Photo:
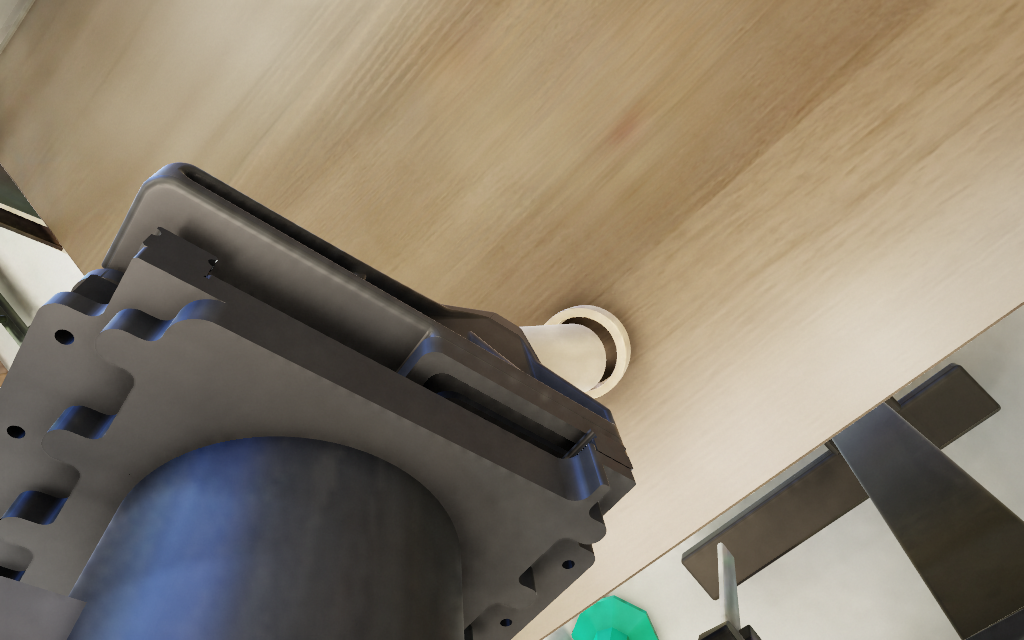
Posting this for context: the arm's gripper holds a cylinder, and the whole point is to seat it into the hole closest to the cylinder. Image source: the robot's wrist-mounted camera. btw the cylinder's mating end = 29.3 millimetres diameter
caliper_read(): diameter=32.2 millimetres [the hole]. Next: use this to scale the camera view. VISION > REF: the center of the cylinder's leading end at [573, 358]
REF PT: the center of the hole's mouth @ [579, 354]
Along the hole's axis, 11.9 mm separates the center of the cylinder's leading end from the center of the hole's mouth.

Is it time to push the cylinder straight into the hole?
Not yet. Tilt the cylinder's tail end 11.0° right and 4.2° down in the image, pivoting on its leading end. Then guide it straight in.
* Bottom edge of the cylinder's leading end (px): [572, 393]
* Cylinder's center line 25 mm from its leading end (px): [547, 363]
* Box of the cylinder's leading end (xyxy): [541, 323, 606, 393]
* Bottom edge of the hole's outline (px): [579, 391]
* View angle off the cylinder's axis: 23.5°
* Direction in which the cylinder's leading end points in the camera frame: [0.48, -0.02, 0.88]
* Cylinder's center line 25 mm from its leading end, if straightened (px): [559, 369]
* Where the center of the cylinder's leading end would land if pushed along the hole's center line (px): [579, 354]
